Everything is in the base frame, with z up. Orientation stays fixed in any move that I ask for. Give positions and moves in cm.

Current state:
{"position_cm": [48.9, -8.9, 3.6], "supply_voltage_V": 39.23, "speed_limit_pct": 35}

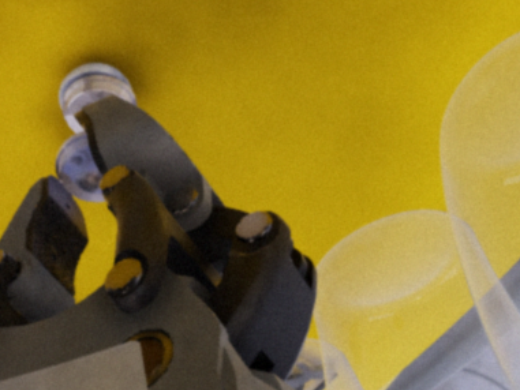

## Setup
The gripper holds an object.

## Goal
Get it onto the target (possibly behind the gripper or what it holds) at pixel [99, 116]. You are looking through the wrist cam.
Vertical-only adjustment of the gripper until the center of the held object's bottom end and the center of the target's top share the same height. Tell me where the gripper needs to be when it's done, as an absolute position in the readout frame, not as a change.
[48.9, -8.9, 1.5]
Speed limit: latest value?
35%
